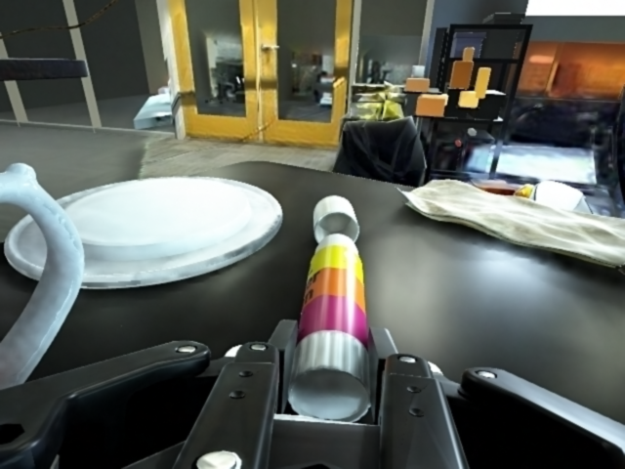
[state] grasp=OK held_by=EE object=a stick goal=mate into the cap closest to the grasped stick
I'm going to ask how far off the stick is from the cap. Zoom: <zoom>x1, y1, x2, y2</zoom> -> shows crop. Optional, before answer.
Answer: <zoom>270, 160, 450, 340</zoom>
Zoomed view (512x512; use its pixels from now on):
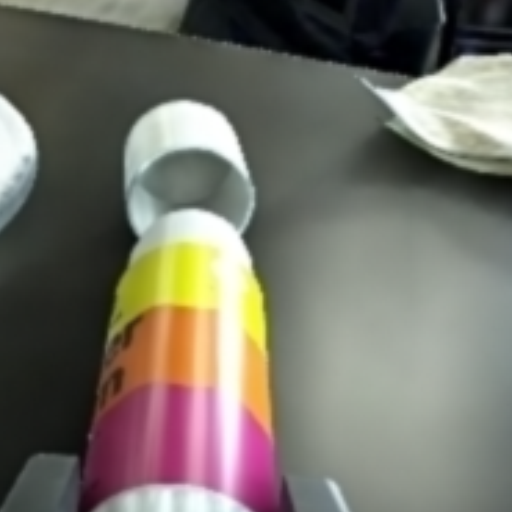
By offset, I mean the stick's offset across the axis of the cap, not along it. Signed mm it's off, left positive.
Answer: 2 mm
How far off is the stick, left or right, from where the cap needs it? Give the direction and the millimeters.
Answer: 2 mm left
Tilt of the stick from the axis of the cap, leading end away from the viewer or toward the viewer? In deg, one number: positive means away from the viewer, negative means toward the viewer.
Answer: 1
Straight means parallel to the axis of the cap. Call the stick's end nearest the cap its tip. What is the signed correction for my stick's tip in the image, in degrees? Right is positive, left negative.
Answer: -6°
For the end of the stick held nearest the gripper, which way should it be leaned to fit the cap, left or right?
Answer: right
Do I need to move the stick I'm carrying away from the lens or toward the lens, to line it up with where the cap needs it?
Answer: I need to move it toward the lens.
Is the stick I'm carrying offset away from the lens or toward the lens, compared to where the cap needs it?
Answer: It's offset away from the lens.
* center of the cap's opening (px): (190, 203)
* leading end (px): (190, 258)
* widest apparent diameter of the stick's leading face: 111 px
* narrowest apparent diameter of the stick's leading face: 97 px
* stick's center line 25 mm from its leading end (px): (187, 320)
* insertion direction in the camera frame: [-0.02, -0.44, 0.90]
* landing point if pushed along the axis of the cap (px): (182, 209)
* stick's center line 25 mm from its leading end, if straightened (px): (201, 320)
